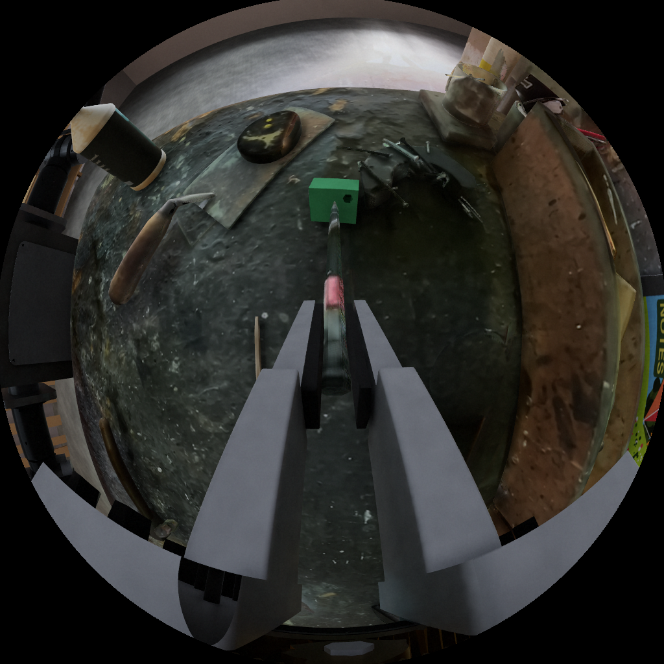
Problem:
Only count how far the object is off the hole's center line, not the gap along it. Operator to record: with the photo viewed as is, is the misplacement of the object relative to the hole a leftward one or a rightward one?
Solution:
Leftward
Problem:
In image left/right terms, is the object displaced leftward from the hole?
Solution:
Yes
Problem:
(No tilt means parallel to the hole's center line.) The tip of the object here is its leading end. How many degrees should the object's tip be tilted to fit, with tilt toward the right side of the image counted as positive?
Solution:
6°
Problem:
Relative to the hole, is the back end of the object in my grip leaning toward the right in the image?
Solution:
Yes
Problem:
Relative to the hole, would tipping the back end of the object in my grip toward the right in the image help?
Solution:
No
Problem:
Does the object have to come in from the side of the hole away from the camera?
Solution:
No
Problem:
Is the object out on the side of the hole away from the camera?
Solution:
No
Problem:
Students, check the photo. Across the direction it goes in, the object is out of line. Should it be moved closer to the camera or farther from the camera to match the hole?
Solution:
Farther
